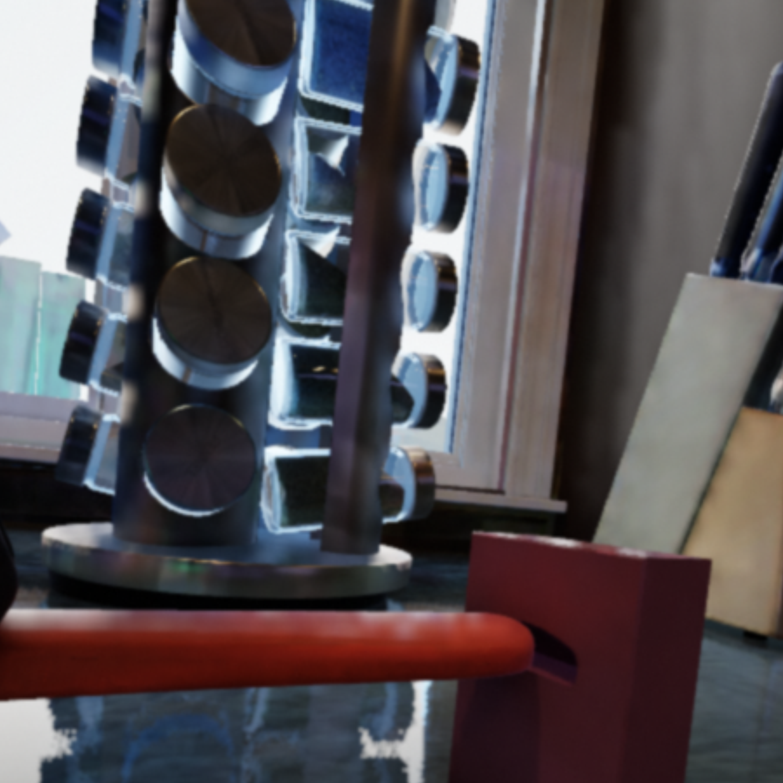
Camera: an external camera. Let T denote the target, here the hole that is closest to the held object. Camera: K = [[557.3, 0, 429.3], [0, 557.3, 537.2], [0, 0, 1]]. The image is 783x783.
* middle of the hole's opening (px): x=525, y=645
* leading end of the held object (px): x=509, y=636
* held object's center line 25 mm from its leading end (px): x=396, y=640
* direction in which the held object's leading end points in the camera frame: [0.76, 0.09, 0.65]
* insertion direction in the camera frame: [0.81, 0.04, 0.59]
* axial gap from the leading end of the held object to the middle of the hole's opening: 1.2 mm

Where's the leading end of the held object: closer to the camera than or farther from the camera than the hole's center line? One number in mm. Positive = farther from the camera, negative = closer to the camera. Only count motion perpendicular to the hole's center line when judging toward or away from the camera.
+2.2

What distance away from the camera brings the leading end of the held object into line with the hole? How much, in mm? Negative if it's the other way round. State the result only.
-2.2

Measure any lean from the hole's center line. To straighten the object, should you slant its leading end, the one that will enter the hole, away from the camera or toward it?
toward

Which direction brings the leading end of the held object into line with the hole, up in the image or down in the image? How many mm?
1.8 mm down

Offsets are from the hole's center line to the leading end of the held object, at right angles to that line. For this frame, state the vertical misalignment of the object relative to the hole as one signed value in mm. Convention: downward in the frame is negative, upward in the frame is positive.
+1.8 mm

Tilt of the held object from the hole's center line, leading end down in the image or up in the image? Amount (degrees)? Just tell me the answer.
2 deg down

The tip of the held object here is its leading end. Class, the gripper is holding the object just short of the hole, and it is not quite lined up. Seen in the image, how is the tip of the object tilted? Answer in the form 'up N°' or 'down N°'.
down 2°
